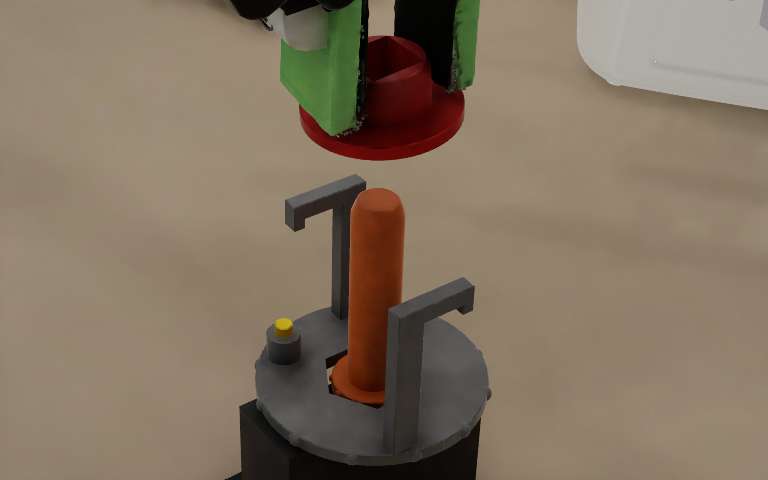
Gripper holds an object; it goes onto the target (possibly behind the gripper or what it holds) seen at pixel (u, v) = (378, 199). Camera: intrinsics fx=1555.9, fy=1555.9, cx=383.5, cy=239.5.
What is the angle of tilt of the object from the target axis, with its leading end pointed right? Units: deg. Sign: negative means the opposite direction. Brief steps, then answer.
Leading end at (382, 114)
10 mm back along its center line: (381, 79)
If it were straight, that would be at (383, 78)
The difference has a component of 2.3 px left
At about 4.18 px/mm, that's 2.3 / 4.18 = 0.6 mm
Its back end leans asin(0.6 / 10) = 3° that way, so its leading end points right
=> +3

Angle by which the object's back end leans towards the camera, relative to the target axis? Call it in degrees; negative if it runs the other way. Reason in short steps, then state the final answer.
Leading end at (382, 114)
10 mm back along its center line: (381, 79)
If it were straight, that would be at (383, 78)
The difference has a component of 0.8 px towards the camera
At about 2.1 px/mm, that's 0.8 / 2.1 = 0.4 mm
Its back end leans asin(0.4 / 10) = 2° that way, so its leading end points away from the camera
=> +2

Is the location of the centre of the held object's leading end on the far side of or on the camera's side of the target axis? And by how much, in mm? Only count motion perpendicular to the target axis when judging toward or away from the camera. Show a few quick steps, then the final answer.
Leading end at (382, 114), target at (378, 199)
Gap along the axis ≈ 25.1 mm
Pushed straight on, it lands at (379, 199)
Its miss has a component of 0.7 px towards the camera
Scale that way ≈ 2.24 px/mm
Offset = 0.7 / 2.24 = 0.3 mm
=> Camera's side, 0.3 mm

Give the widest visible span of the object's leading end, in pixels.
164 px

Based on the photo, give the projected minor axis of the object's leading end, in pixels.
90 px

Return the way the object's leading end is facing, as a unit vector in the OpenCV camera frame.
[0.03, 0.79, 0.61]
